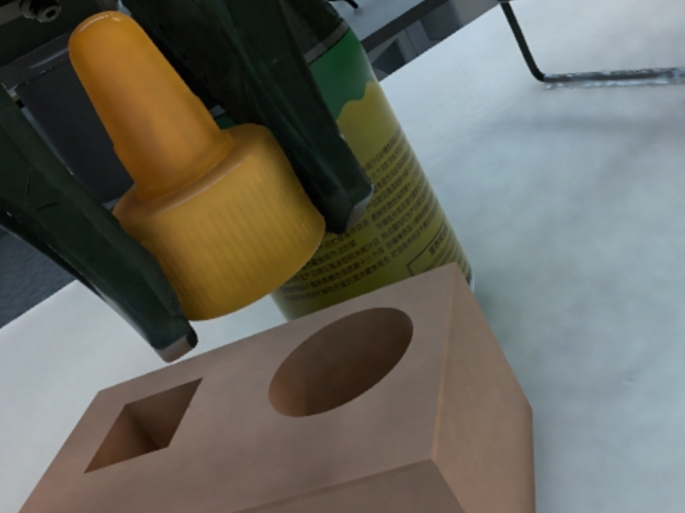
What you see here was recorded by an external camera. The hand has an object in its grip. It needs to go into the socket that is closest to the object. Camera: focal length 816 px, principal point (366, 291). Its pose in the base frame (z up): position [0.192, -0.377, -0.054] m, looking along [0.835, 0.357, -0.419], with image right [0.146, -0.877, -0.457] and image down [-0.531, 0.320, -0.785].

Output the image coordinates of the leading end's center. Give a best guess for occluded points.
(247, 263)
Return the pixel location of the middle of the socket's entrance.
(339, 358)
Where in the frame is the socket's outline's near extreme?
(363, 393)
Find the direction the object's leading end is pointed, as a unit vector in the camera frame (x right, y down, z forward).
[0.44, 0.76, 0.48]
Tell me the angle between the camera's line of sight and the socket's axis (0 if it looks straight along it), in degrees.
62
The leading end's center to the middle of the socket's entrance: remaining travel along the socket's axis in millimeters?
28.7 mm
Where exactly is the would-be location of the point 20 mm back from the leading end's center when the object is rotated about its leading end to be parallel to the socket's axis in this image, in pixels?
(184, 166)
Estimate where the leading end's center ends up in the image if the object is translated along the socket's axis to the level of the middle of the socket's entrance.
(326, 385)
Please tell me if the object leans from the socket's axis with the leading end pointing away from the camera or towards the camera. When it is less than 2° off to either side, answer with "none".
away
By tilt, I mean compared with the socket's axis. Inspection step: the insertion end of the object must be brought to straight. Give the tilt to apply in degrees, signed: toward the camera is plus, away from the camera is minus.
4°
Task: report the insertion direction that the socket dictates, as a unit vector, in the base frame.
[0.00, 0.00, -1.00]
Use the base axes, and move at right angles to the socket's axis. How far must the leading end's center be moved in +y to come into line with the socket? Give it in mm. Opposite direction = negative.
-1.2
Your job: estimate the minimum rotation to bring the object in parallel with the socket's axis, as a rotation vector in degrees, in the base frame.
[-2, 3, 0]
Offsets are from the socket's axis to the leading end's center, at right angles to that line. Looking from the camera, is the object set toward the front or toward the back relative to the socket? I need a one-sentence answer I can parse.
It is set toward the front.
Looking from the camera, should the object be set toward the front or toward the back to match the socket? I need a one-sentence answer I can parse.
It should be set toward the back.
